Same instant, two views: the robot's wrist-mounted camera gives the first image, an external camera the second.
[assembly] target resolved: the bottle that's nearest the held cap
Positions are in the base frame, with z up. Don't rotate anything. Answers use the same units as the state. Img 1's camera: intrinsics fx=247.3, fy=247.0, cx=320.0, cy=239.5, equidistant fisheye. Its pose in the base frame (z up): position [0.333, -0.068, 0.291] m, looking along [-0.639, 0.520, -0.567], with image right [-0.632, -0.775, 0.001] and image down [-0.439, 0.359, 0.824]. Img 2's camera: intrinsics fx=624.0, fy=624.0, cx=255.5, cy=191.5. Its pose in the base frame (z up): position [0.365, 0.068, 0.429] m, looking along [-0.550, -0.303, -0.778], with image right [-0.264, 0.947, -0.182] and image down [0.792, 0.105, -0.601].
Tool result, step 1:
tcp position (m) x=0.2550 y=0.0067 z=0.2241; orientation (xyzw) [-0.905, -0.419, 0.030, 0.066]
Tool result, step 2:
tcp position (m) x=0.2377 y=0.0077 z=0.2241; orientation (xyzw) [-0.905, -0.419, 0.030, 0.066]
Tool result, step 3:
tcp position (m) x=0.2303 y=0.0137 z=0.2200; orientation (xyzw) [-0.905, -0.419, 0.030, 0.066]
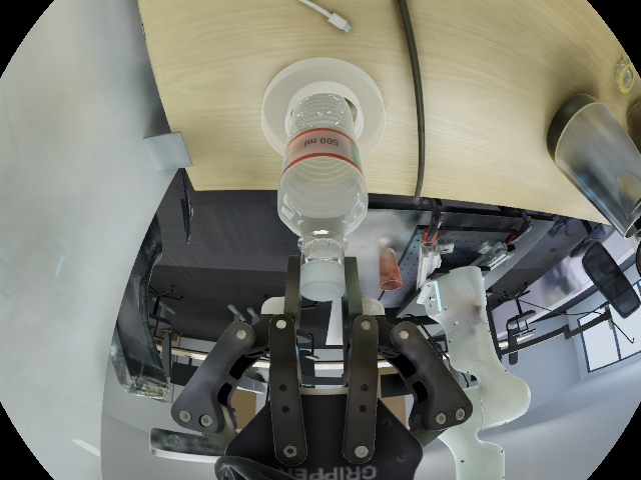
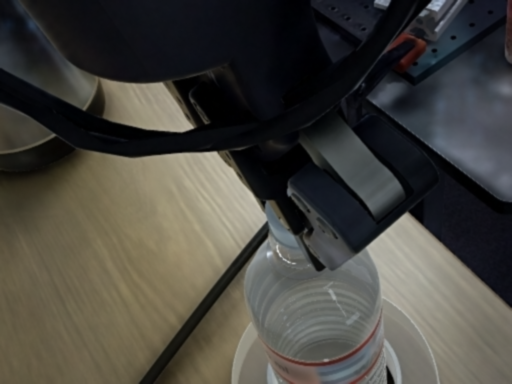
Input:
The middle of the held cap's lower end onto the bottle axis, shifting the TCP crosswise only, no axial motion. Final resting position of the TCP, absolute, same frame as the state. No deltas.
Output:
x=0.2329 y=0.0113 z=0.2200
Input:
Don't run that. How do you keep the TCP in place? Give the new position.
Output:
x=0.2303 y=0.0137 z=0.2200
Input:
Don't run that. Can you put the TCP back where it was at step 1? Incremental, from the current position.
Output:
x=0.0247 y=-0.0070 z=0.0041
